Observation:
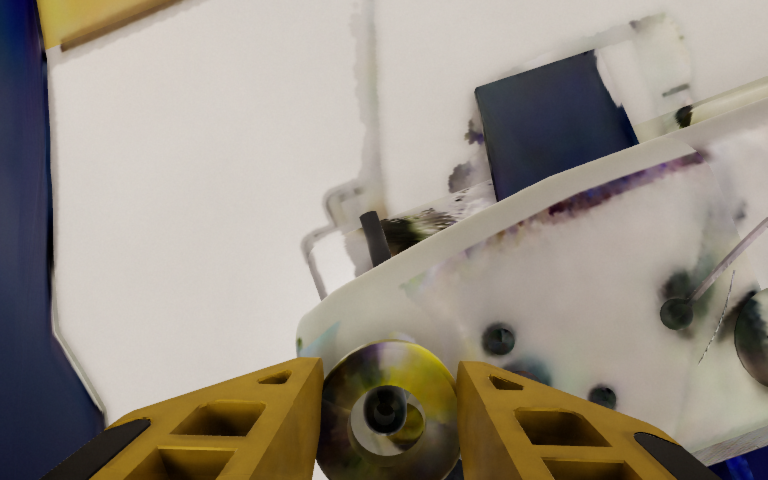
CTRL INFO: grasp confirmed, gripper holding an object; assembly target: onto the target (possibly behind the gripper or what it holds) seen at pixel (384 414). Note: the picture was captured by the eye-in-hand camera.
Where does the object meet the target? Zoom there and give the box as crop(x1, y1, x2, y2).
crop(250, 210, 520, 480)
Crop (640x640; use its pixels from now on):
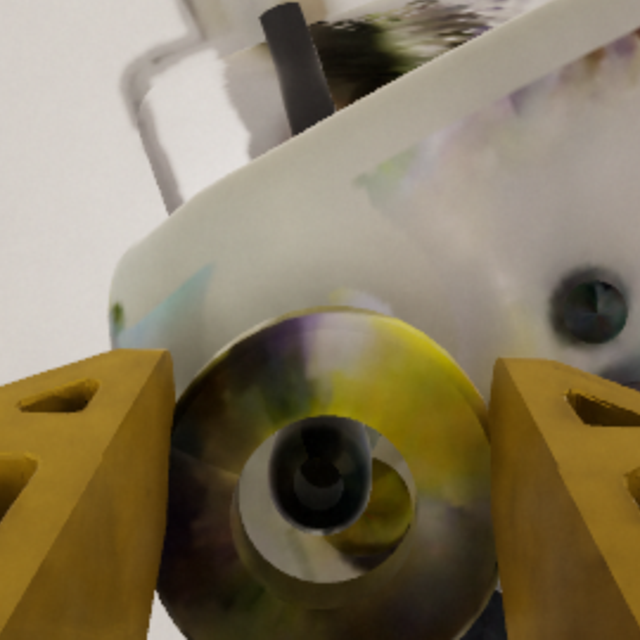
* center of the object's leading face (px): [323, 487]
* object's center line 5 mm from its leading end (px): [321, 508]
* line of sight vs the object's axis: 22 degrees
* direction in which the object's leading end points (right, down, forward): [0.03, 0.04, 1.00]
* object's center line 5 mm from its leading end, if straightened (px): [321, 509]
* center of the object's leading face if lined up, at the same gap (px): [317, 503]
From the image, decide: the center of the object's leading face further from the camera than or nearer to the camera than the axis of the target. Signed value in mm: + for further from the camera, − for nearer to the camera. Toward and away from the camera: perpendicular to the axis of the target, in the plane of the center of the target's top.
-1.6
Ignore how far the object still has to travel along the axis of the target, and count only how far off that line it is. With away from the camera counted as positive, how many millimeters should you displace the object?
1.6 mm
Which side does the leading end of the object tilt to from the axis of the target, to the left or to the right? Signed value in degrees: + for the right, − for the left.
-1
